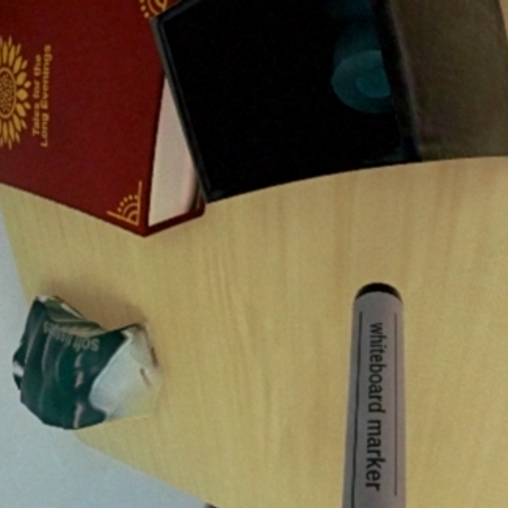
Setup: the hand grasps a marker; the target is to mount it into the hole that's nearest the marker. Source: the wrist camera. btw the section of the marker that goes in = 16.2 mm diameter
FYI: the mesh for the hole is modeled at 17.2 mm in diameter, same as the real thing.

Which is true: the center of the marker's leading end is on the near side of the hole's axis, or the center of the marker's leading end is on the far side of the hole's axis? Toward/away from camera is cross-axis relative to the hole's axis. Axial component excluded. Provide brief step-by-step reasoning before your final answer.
Leading end at [378, 296], hole at [377, 83]
Gap along the axis ≈ 121.7 mm
Pushed straight in, it lands at [377, 89]
Its miss has a component of 6.1 px to the far side
Scale that way ≈ 1.66 px/mm
Offset = 6.1 / 1.66 = 3.7 mm
=> Far side
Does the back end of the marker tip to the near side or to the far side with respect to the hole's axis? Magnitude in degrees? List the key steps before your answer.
If it were straight, the marker would be seen about 57° from end-on
It's seen about 43° from end-on
Its back end leans 57 - 43 = 14° to the near side, so its leading end points to the far side
=> 14° to the near side
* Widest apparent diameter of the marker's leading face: 47 px
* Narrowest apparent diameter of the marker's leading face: 32 px
